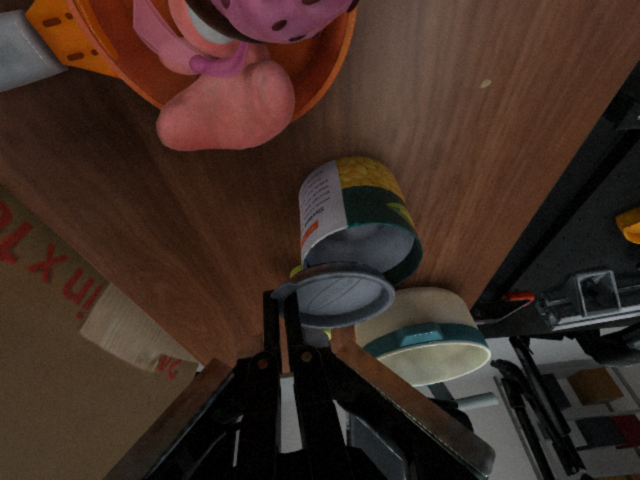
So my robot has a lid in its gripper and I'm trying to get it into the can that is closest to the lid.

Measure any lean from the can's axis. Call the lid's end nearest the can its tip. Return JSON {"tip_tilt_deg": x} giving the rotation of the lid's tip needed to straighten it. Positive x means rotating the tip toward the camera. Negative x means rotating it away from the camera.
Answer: {"tip_tilt_deg": -1.6}
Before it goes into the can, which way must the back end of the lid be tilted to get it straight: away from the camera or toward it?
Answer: The back end must be tilted 1.6° toward the camera.
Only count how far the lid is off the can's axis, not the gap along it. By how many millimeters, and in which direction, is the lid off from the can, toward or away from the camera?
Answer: 16.5 mm away from the camera
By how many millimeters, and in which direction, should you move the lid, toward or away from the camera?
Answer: 16.5 mm toward the camera
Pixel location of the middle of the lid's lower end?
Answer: (333, 290)
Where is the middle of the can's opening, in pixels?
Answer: (362, 264)
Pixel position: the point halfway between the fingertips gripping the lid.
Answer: (280, 301)
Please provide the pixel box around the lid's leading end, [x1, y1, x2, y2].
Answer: [280, 259, 386, 314]
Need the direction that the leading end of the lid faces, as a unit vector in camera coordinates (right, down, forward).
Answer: [-0.08, -0.76, 0.64]
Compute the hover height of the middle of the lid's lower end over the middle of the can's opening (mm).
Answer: 3.1
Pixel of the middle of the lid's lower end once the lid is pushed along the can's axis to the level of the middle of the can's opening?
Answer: (333, 286)
